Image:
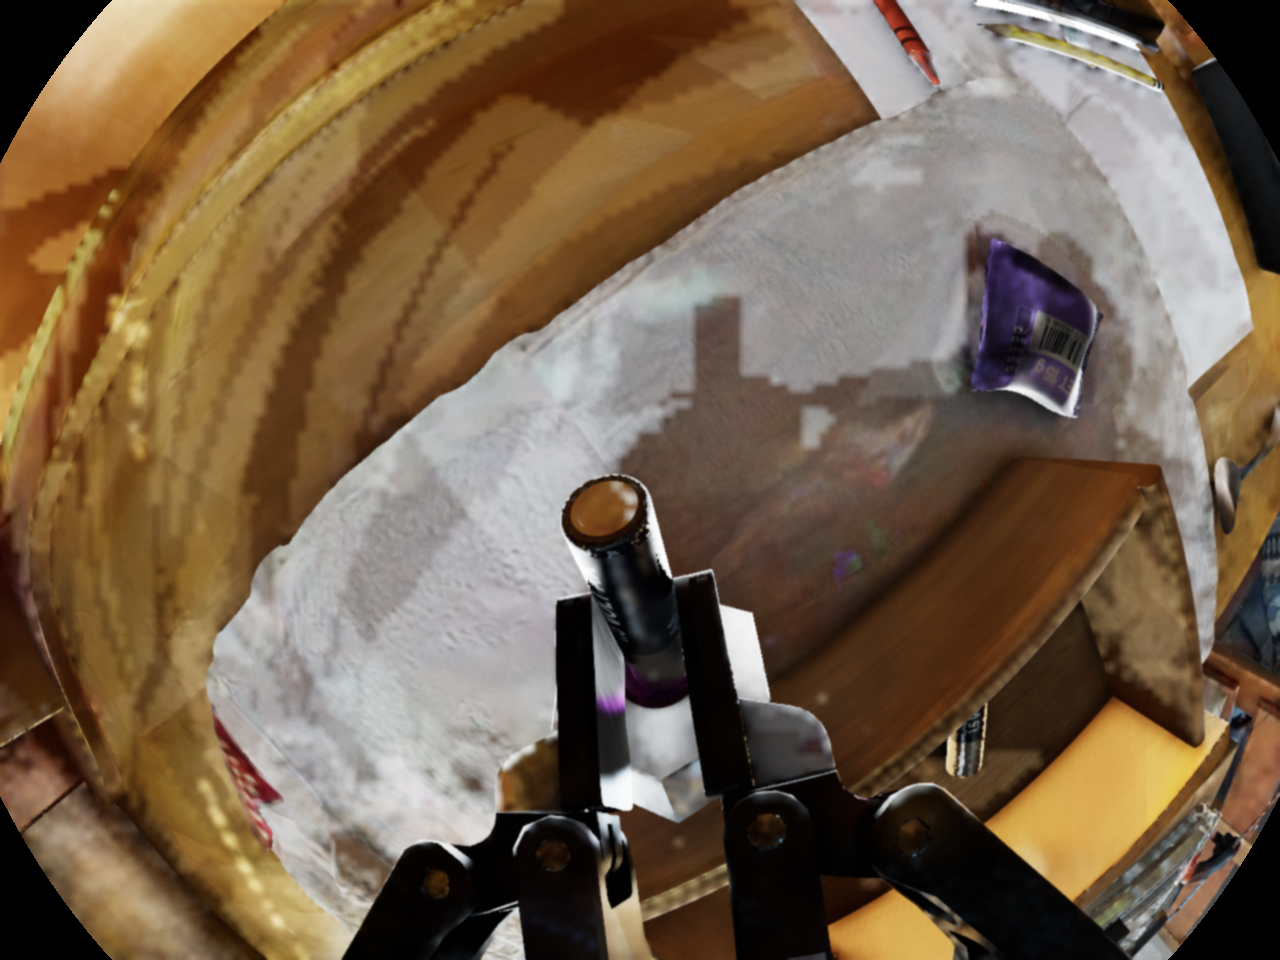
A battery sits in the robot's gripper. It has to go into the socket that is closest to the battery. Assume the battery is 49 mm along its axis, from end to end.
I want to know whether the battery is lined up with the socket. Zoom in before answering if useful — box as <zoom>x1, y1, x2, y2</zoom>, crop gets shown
<zoom>570, 410, 880, 720</zoom>
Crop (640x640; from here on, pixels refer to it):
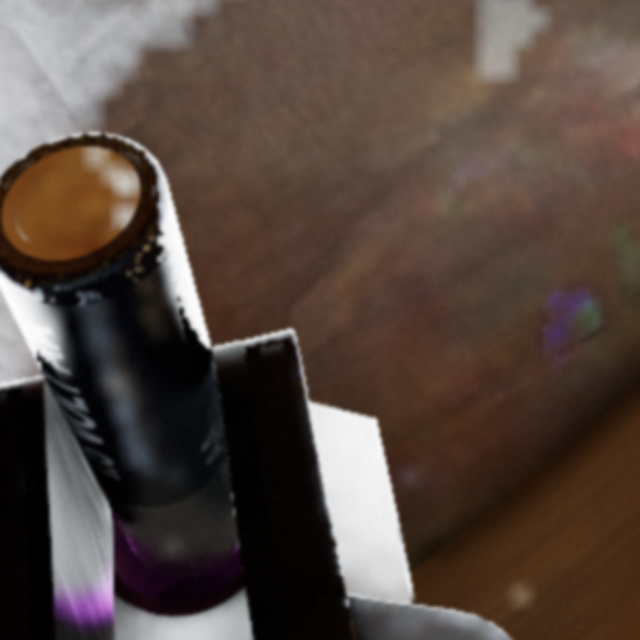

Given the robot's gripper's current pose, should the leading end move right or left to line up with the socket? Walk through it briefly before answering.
Leading end at [190, 521], socket at [180, 537]
Gap along the axis ≈ 1.5 mm
Pushed straight in, it lands at [192, 529]
Its miss has a component of 14.1 px right
Scale that way ≈ 9.55 px/mm
Offset = 14.1 / 9.55 = 1.5 mm
Final answer: left

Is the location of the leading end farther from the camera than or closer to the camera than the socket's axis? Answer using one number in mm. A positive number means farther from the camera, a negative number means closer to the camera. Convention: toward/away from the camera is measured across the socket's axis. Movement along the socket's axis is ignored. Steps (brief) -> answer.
Leading end at [190, 521], socket at [180, 537]
Gap along the axis ≈ 1.5 mm
Pushed straight in, it lands at [192, 529]
Its miss has a component of 5.3 px farther from the camera
Scale that way ≈ 7.65 px/mm
Offset = 5.3 / 7.65 = 0.7 mm
Final answer: +0.7

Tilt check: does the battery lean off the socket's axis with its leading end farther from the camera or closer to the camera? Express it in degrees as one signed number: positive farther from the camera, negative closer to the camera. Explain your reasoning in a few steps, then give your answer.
Leading end at [190, 521]
30 mm back along its center line: [141, 364]
If it were straight, that would be at [141, 318]
The difference has a component of 41.5 px closer to the camera
At about 8.43 px/mm, that's 41.5 / 8.43 = 4.9 mm
Its rear end leans asin(4.9 / 30) = 9° that way, so its leading end points farther from the camera
Final answer: +9
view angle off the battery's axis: 26°
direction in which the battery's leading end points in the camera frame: [0.17, 0.72, 0.68]
